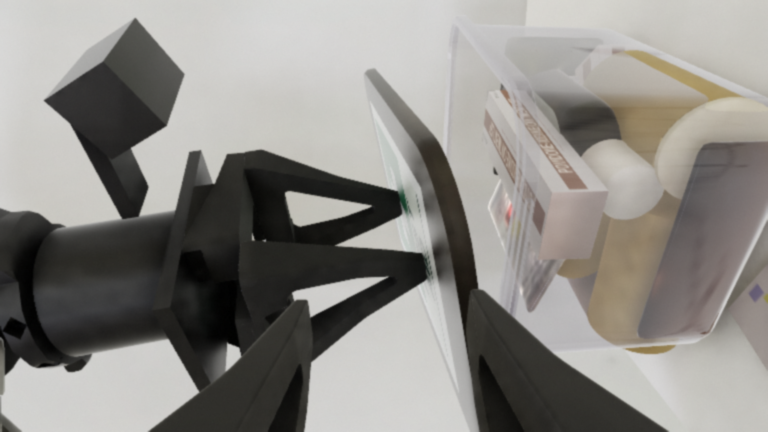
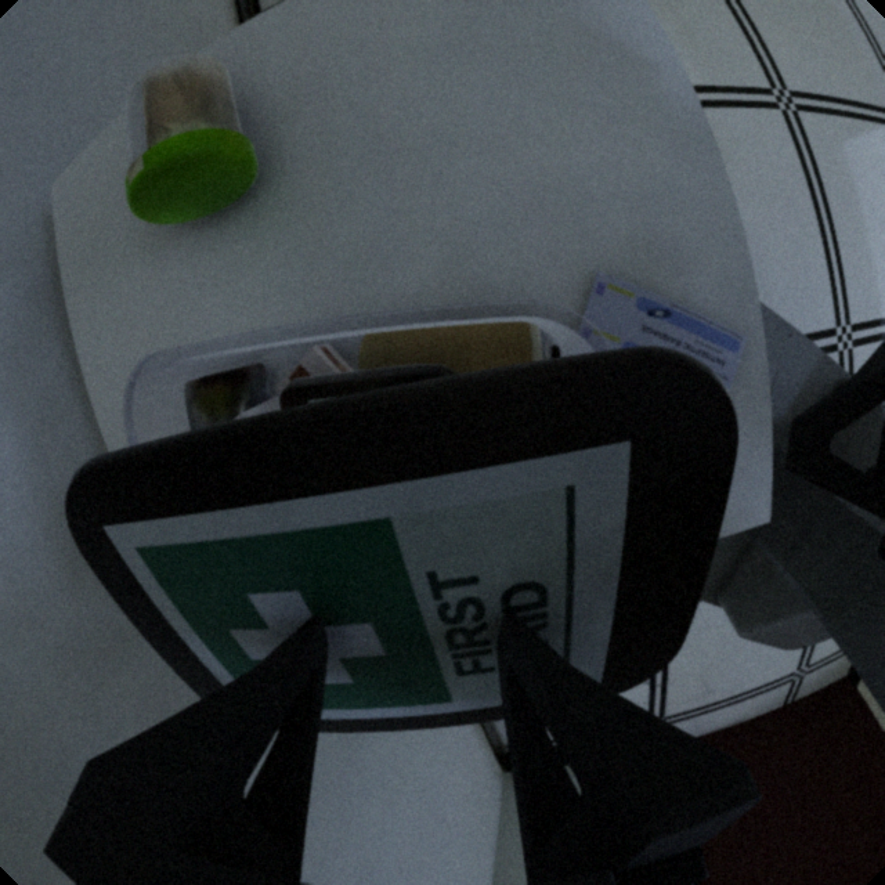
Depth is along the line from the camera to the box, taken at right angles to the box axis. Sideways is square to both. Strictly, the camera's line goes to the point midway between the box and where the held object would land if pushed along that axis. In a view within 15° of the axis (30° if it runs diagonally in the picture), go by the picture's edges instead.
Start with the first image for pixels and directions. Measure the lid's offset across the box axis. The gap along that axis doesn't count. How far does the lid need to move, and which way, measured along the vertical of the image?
27.7 mm toward the top
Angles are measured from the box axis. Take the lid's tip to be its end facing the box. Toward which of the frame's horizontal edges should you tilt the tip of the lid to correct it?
Toward the bottom edge
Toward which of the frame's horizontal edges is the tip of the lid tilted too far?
Toward the top edge
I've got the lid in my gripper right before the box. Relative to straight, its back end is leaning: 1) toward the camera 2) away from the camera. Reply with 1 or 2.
1
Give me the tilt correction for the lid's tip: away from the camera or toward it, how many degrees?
Toward the camera, 4°
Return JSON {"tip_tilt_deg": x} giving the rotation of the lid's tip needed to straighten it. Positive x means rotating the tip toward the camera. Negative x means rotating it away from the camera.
{"tip_tilt_deg": 4}
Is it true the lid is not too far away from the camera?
Yes
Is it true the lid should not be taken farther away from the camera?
No
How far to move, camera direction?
12.9 mm away from the camera.
